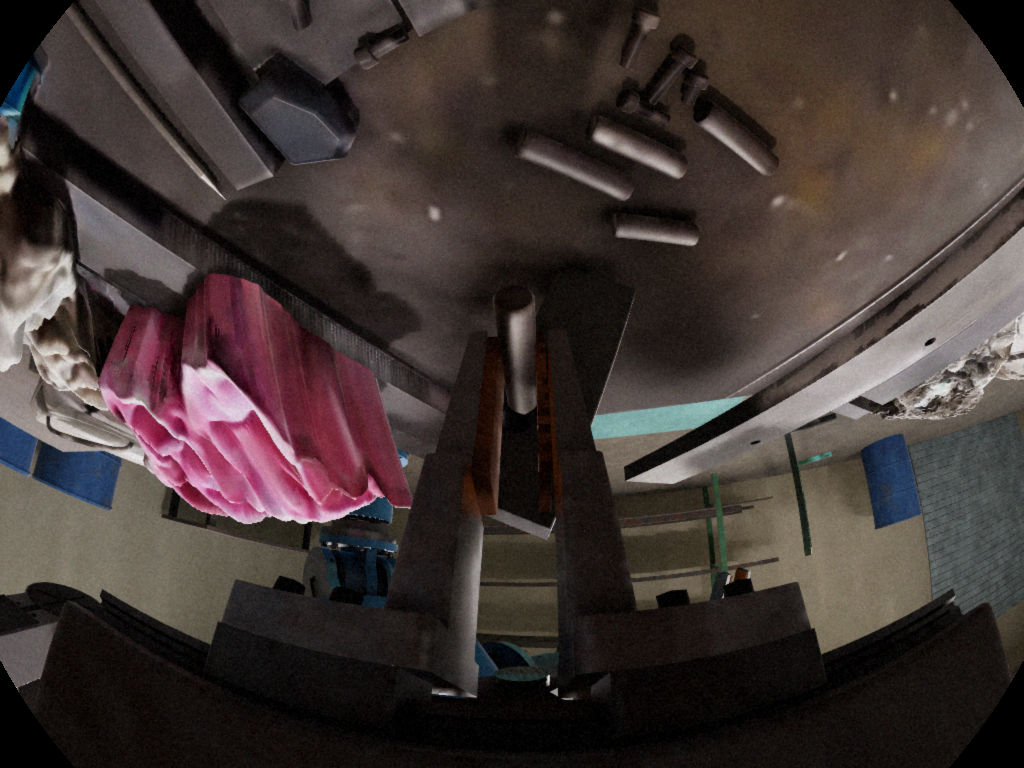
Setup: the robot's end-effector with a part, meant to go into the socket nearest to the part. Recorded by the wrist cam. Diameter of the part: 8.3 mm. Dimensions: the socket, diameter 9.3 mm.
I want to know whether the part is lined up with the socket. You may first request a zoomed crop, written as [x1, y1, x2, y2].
[480, 340, 610, 470]
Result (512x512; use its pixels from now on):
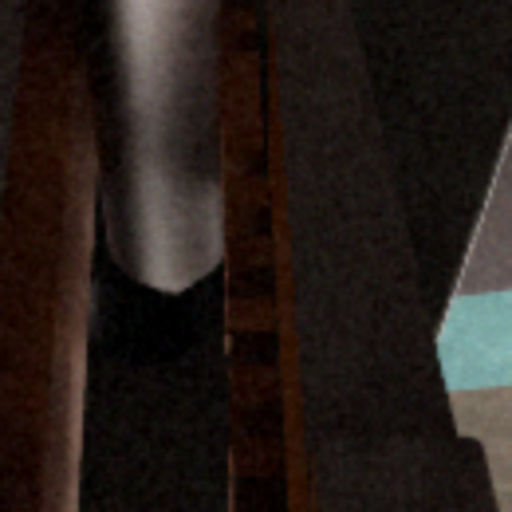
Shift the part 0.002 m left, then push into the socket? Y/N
No. Swing the part's rear end 7 degrees to the near side, pivoting on its leading end. Then make that move, and slide it straight in.
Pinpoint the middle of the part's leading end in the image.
(172, 279)
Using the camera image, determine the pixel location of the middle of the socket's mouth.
(148, 306)
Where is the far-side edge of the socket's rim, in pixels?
(144, 250)
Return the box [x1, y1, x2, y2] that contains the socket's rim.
[86, 250, 210, 365]
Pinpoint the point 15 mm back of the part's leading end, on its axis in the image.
(161, 160)
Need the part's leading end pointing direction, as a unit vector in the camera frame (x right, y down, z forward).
[0.07, 0.57, 0.82]
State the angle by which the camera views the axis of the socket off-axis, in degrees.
23
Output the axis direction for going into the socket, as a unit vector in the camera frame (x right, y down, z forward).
[0.05, 0.47, 0.88]
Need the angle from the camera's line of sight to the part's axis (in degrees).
31
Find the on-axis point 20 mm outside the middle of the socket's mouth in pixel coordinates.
(136, 183)
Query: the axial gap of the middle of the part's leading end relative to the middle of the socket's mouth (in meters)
0.005
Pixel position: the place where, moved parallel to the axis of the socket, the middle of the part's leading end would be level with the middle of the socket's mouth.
(173, 305)
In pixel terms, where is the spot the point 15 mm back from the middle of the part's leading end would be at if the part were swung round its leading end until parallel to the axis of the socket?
(166, 183)
